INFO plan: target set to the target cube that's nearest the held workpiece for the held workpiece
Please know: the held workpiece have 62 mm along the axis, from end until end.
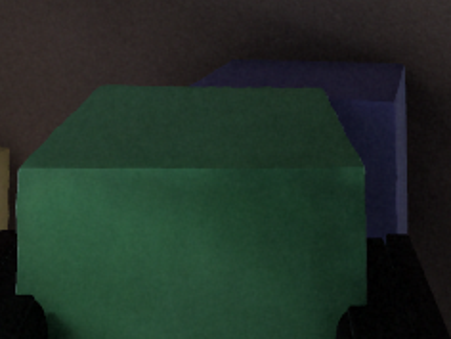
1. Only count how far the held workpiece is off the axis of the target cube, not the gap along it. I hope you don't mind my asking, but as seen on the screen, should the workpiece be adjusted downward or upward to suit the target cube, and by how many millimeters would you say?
Downward, 5.5 mm
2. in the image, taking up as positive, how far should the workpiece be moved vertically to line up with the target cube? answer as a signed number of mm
-5.5 mm
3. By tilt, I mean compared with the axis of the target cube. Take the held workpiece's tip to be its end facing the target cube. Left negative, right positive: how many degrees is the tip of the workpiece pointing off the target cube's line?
-13°
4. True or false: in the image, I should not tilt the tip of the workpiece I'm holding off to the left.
True
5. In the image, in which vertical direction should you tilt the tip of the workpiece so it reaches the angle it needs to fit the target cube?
Down
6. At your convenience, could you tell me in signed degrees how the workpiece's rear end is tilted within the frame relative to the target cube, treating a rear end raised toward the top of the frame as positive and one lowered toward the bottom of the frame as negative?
-2°
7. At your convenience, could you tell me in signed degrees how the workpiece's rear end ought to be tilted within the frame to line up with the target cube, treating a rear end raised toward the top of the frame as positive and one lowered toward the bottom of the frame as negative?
+2°
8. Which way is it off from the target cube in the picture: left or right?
Left
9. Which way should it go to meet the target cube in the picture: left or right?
Right
